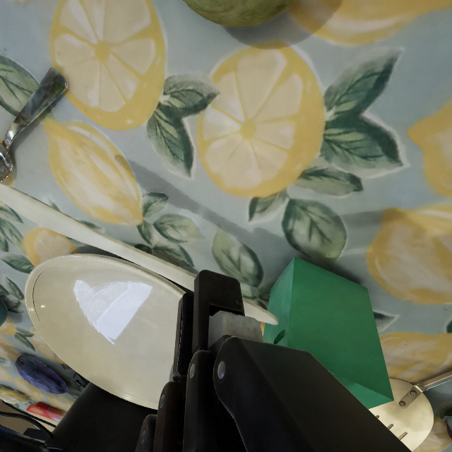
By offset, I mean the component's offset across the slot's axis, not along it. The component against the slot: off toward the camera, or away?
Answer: toward the camera
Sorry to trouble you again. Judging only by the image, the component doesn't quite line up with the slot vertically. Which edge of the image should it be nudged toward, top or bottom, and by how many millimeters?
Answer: Bottom, 6.7 mm
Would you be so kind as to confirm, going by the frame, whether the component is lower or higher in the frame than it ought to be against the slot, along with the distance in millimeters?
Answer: Higher, 6.7 mm
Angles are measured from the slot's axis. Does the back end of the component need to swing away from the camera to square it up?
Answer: Yes
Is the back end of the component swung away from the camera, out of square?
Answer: No
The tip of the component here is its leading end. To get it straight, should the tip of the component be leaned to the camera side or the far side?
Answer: Lean it 11° to the camera side.
